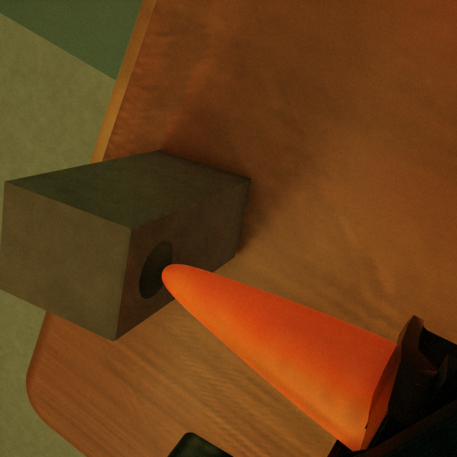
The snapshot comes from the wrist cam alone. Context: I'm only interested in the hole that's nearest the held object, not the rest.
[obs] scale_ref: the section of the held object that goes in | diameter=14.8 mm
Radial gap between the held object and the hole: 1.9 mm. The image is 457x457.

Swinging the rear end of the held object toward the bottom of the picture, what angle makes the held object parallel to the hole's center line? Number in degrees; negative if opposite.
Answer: -8

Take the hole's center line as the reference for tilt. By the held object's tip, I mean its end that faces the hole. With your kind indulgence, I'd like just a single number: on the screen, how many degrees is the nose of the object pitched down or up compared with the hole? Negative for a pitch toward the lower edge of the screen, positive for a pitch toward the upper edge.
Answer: +8°

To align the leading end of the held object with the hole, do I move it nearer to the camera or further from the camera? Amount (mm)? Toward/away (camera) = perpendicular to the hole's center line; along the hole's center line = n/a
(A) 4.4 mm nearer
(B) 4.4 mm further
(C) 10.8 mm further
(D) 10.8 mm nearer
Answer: C

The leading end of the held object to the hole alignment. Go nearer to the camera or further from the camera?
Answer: Further

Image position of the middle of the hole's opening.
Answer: x=156, y=269

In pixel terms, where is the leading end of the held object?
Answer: x=163, y=270

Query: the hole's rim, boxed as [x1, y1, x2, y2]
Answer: [139, 240, 172, 298]

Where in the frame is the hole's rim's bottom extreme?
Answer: x=144, y=298

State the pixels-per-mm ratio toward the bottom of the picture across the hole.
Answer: 3.3

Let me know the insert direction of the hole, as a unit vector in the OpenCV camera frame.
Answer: [-0.89, -0.31, 0.33]

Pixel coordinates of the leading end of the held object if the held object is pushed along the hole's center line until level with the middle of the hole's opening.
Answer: x=142, y=261
